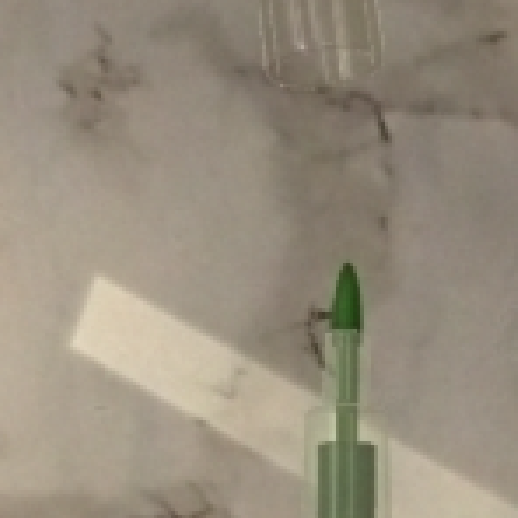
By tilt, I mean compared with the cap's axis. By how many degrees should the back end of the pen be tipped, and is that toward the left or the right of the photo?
8.3°, toward the right.
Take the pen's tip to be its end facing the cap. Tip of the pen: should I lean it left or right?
Left.
